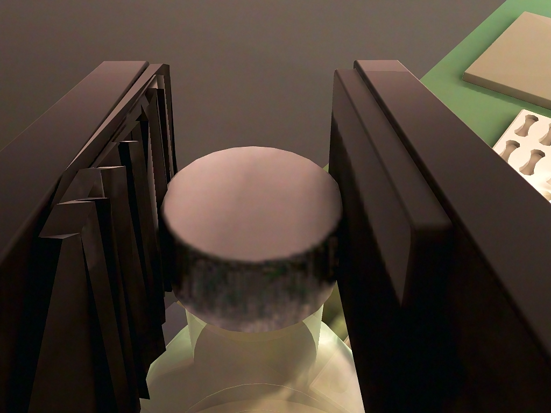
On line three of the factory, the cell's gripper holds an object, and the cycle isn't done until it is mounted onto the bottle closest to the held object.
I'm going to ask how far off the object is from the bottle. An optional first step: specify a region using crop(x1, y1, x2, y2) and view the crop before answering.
crop(150, 140, 390, 380)
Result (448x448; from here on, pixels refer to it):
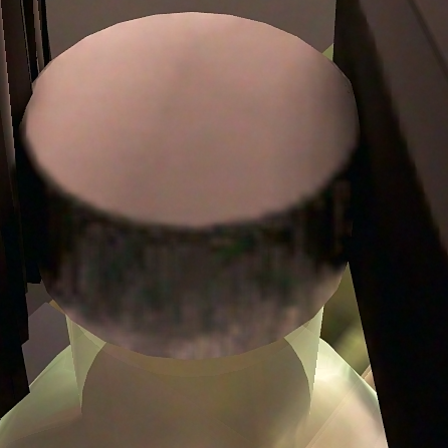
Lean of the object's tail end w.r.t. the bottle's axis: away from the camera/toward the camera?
away
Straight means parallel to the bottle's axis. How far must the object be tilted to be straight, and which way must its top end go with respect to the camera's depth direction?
2 degrees, top end toward the camera
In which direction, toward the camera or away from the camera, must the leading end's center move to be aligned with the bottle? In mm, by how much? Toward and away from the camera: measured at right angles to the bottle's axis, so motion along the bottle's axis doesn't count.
away, 0.2 mm
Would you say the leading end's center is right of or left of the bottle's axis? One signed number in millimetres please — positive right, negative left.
-0.1
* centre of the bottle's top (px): (194, 261)
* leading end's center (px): (193, 238)
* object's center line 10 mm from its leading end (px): (192, 145)
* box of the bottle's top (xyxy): [59, 166, 327, 376]
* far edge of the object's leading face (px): (191, 135)
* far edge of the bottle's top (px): (192, 165)
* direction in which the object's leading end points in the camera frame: [-0.02, 0.76, 0.65]
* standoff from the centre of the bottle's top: 3.1 mm
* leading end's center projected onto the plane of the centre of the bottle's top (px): (193, 262)
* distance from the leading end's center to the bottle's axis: 0.2 mm
